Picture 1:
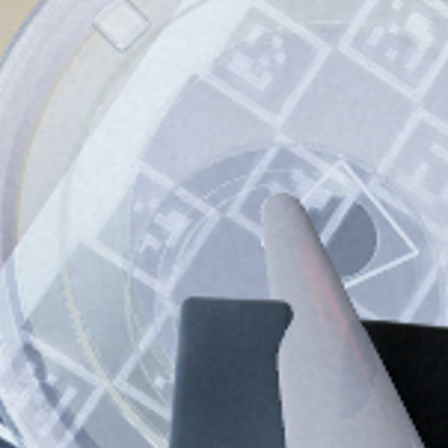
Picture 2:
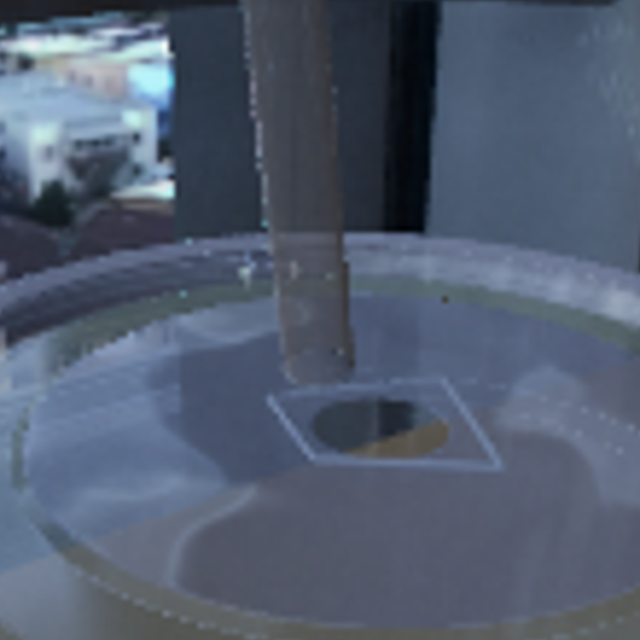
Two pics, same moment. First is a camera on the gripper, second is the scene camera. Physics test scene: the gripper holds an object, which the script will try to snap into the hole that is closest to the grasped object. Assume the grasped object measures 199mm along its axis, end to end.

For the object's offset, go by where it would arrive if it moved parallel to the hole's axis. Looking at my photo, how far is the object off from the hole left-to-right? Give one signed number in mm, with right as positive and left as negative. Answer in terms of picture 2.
-6.6 mm
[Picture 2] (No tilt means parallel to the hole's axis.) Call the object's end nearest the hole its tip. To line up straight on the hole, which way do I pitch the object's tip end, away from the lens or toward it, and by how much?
Toward the lens, 8.4°
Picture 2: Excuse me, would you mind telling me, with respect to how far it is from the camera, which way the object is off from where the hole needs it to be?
Too far from the camera
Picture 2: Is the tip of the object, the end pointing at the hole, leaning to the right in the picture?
Yes
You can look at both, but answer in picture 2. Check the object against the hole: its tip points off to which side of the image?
Right
